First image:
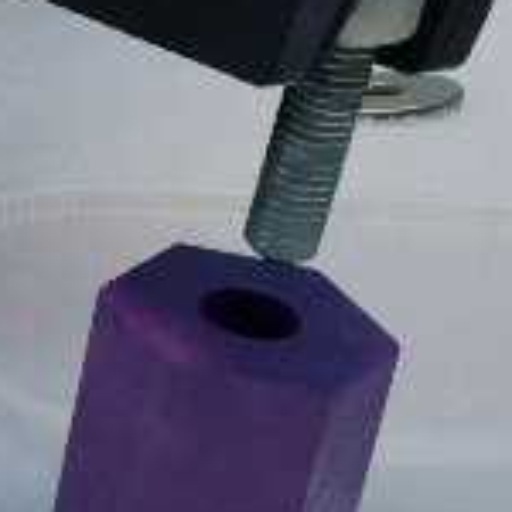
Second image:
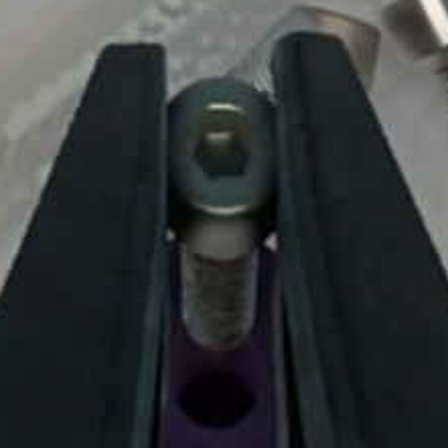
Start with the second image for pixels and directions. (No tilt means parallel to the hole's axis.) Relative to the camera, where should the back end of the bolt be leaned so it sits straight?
Toward the camera
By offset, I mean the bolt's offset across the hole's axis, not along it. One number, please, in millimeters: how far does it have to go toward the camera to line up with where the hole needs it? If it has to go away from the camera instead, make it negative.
+1.9 mm
